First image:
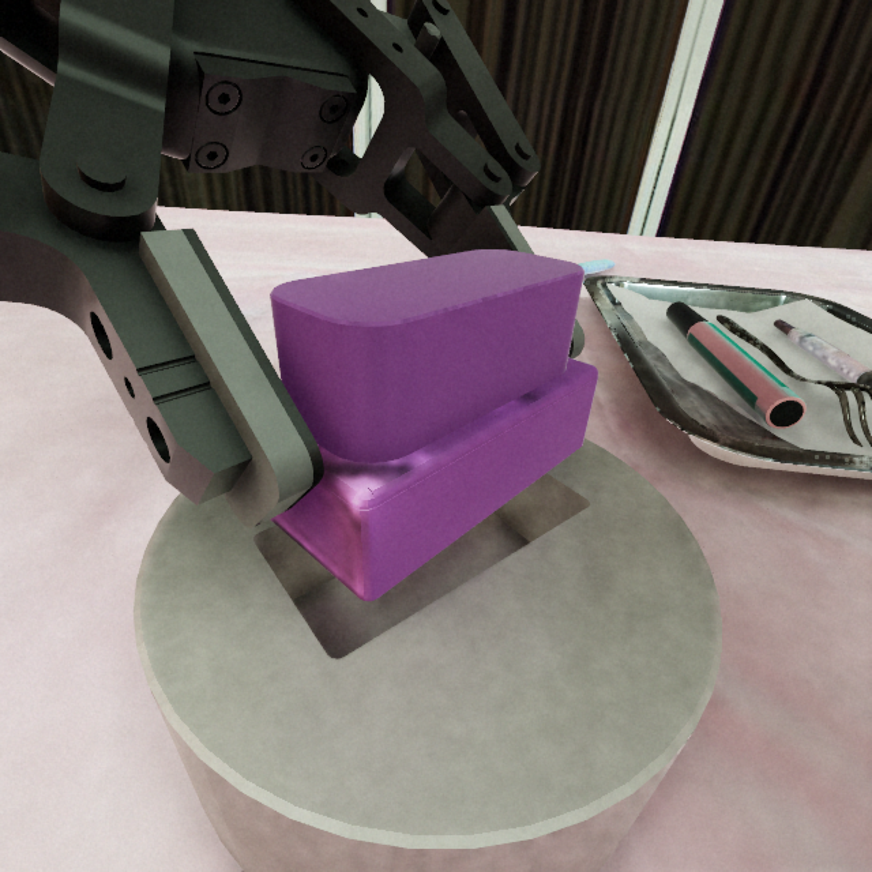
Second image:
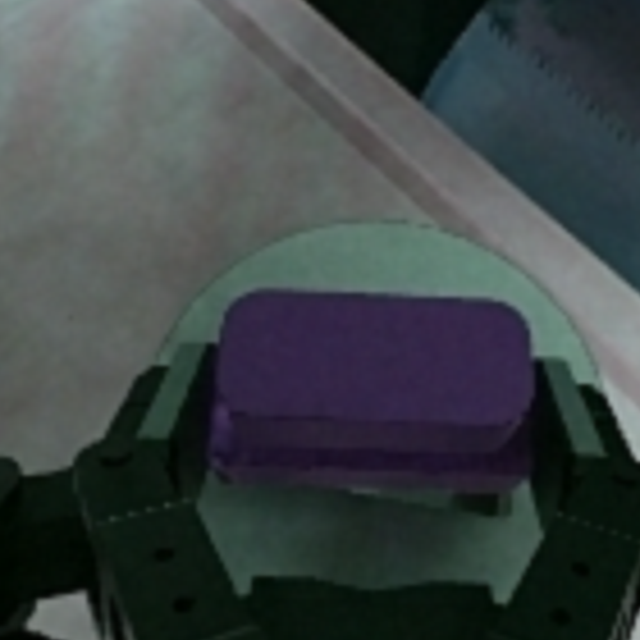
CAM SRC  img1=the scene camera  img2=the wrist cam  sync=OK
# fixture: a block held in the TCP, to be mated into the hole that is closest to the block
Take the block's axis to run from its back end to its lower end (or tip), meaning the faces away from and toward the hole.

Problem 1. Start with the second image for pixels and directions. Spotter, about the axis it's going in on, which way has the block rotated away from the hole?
Counterclockwise
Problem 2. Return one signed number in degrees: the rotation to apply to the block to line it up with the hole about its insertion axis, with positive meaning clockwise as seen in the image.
8
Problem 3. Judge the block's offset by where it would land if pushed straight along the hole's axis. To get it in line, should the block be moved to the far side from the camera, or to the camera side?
To the far side from the camera, 1.8 mm.
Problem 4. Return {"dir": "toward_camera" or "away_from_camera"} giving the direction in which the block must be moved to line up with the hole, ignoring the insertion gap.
{"dir": "away_from_camera"}
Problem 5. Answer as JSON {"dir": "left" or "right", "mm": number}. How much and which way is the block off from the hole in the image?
{"dir": "left", "mm": 1.9}
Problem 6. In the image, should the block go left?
No
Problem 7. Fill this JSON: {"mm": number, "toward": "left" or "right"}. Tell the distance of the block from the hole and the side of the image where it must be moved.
{"mm": 1.9, "toward": "right"}
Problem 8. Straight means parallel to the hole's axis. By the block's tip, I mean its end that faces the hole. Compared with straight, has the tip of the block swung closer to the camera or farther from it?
farther
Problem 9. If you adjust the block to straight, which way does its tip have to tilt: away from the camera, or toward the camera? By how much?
Toward the camera, 2 degrees
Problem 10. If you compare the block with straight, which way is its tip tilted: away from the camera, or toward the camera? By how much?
Away from the camera, 2 degrees
